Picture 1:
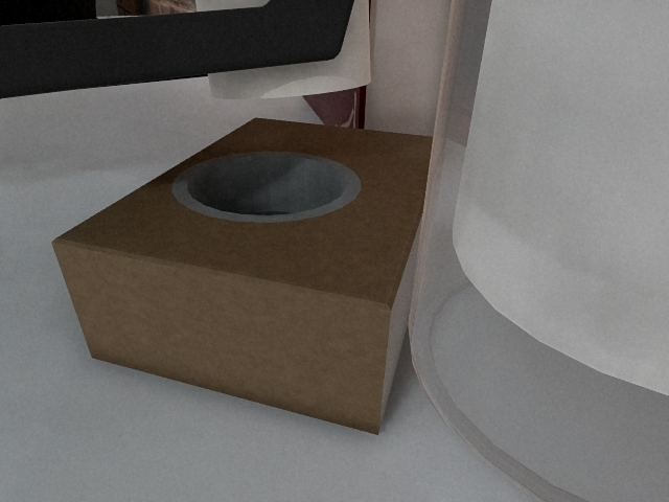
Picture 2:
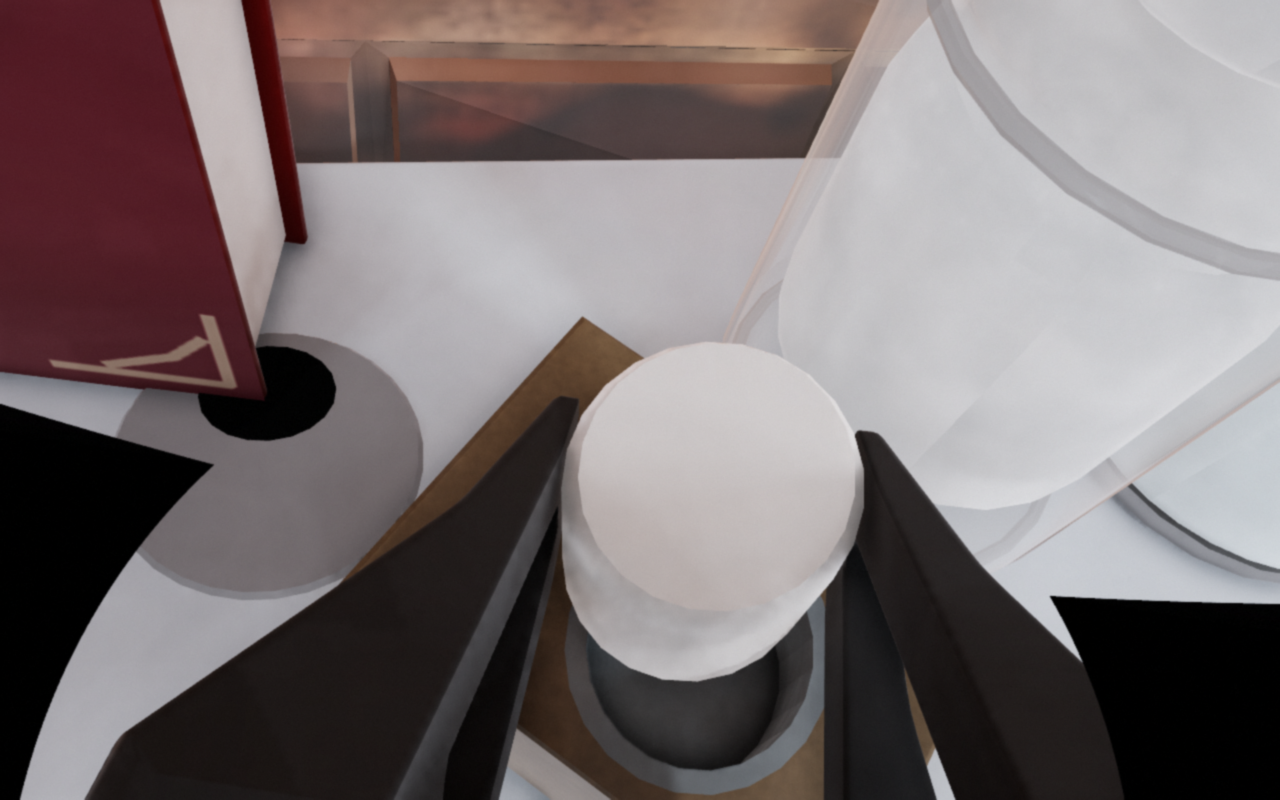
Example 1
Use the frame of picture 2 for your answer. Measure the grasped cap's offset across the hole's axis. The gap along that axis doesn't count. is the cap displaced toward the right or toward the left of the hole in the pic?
toward the left

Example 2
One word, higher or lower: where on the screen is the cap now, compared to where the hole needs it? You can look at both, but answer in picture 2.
higher

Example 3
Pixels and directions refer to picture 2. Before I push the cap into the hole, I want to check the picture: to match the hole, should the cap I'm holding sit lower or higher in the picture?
lower

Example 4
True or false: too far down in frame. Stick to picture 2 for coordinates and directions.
False

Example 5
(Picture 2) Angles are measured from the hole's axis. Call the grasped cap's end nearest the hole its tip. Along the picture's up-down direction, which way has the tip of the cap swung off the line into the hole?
Upward

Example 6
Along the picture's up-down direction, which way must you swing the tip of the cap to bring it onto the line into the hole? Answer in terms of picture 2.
Downward

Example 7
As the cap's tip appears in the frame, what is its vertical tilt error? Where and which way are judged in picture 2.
Tip tilted up

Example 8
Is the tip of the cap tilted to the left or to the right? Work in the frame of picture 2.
The tip is tilted to the right.

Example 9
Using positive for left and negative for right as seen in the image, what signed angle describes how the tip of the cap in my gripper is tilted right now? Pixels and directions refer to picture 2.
-8°

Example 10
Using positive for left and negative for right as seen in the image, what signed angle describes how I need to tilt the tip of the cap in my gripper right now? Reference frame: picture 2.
8°
